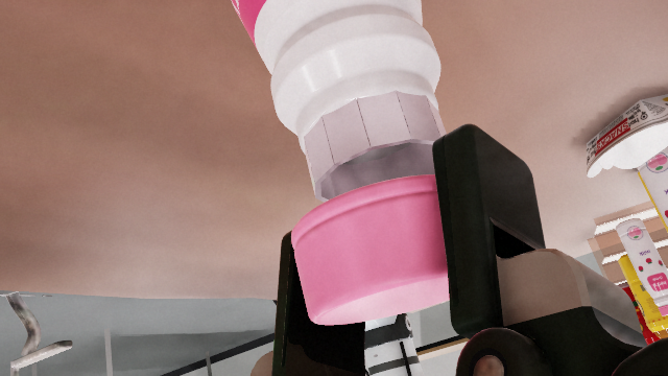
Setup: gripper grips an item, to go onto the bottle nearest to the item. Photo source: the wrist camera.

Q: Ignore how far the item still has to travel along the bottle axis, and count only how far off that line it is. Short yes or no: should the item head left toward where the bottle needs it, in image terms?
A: No
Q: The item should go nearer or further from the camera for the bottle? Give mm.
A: Further, 7 mm.
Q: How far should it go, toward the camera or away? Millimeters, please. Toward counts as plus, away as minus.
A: -7 mm
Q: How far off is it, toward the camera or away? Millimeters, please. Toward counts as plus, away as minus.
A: +7 mm
